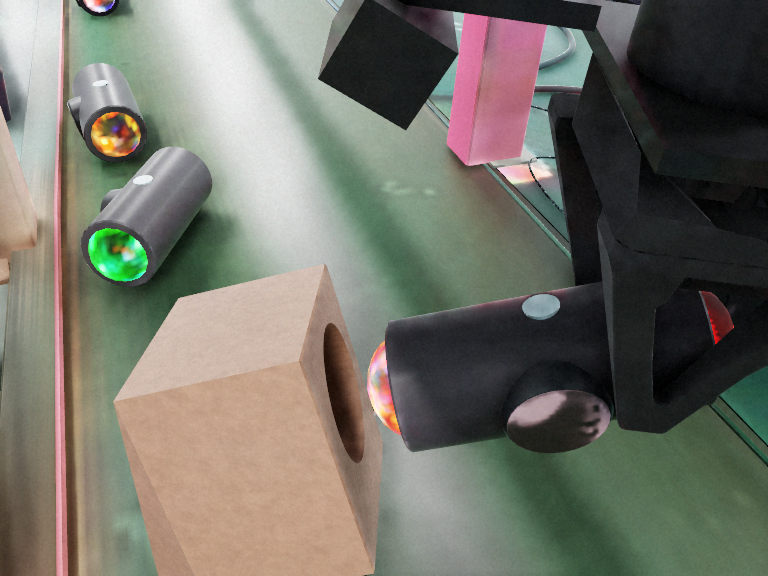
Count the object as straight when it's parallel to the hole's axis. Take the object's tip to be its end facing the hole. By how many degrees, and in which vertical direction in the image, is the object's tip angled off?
2° up
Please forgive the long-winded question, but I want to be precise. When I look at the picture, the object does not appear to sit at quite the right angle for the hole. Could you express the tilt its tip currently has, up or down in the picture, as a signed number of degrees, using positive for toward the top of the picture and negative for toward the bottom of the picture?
+2°
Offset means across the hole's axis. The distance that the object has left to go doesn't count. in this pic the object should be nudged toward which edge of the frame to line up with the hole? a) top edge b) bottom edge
a
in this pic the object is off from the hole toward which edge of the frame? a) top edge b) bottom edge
b
